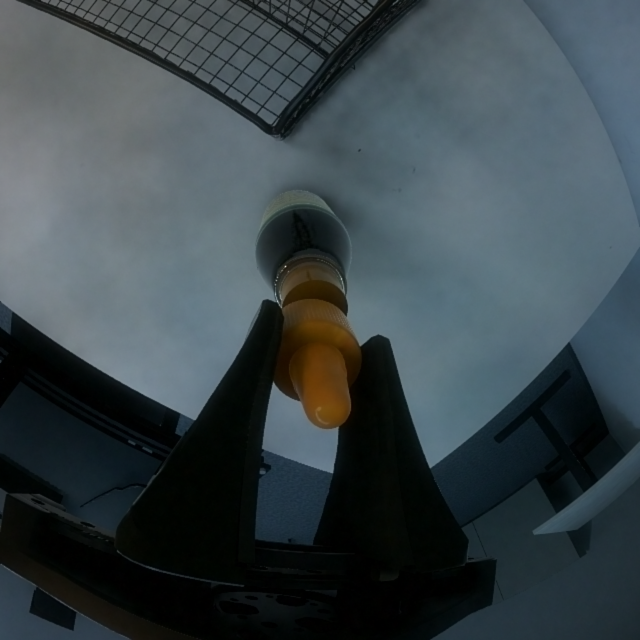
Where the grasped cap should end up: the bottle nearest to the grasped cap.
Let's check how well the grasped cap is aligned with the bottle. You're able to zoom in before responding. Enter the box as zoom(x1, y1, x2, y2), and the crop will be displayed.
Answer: zoom(200, 210, 450, 460)
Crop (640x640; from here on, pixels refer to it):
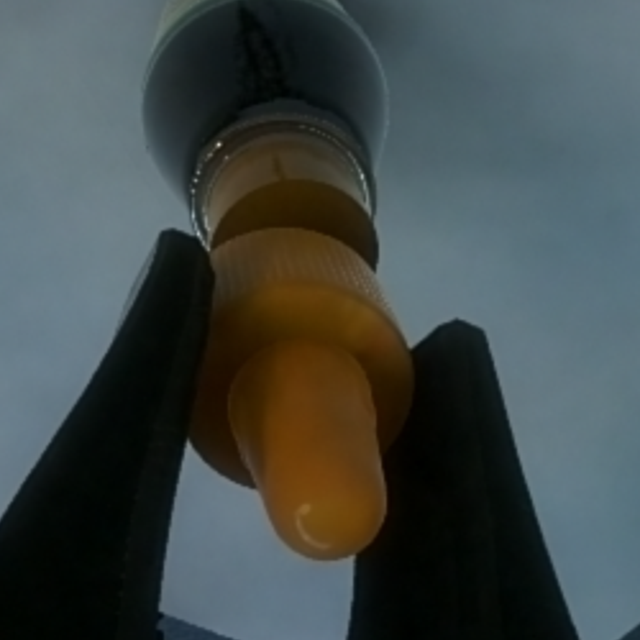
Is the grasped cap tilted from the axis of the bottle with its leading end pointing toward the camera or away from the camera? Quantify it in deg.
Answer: 8 deg away
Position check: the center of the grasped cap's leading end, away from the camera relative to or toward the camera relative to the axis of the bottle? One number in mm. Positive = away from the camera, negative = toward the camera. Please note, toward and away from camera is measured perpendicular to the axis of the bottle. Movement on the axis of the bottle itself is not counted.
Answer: 7
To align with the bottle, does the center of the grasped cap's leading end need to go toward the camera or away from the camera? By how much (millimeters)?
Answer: 7 mm toward
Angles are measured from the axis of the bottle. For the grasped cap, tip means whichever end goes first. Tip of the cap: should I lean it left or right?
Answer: Right.
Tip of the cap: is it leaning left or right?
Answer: Left.
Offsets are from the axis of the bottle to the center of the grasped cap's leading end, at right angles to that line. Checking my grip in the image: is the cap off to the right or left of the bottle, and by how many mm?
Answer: Left, 4 mm
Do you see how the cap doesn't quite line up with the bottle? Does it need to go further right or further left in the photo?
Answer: It needs to go further right.
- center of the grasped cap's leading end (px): [279, 331]
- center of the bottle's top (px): [294, 258]
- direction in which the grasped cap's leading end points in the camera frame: [-0.14, -0.36, 0.92]
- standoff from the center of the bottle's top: 8 mm
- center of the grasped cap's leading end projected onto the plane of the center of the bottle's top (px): [275, 301]
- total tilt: 9 deg
